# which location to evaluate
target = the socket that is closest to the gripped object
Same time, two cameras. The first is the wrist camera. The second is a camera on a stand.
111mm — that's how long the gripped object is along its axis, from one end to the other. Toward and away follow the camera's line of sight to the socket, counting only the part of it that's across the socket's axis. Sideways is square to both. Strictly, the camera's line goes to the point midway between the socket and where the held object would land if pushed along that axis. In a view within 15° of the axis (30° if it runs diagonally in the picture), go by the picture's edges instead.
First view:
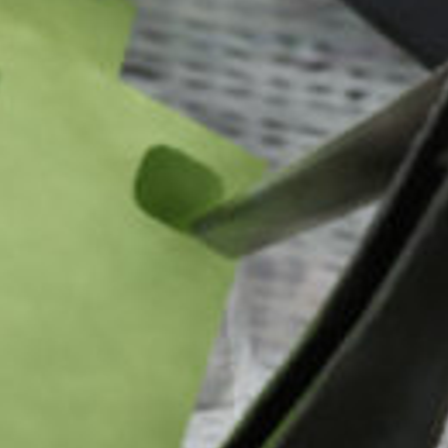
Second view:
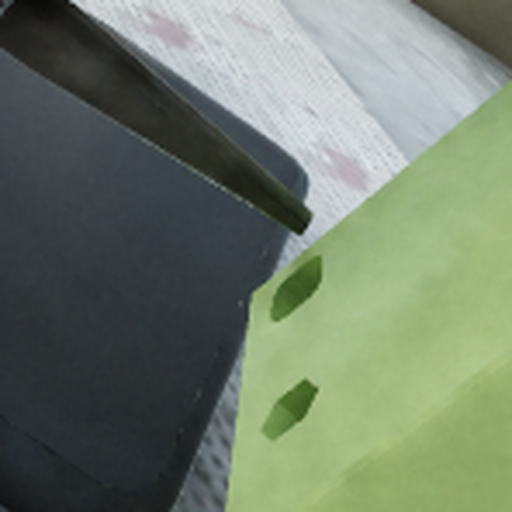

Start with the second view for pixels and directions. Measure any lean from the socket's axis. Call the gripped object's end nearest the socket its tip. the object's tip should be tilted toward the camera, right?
no
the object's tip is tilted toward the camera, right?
yes
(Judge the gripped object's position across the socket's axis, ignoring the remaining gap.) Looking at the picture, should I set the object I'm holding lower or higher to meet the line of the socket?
lower
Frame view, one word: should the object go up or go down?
down
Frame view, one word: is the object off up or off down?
up
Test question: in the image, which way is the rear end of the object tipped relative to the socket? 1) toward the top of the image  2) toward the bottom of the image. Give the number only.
2
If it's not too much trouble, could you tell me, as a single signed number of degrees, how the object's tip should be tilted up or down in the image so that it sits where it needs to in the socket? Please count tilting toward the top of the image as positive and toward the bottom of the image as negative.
-7°
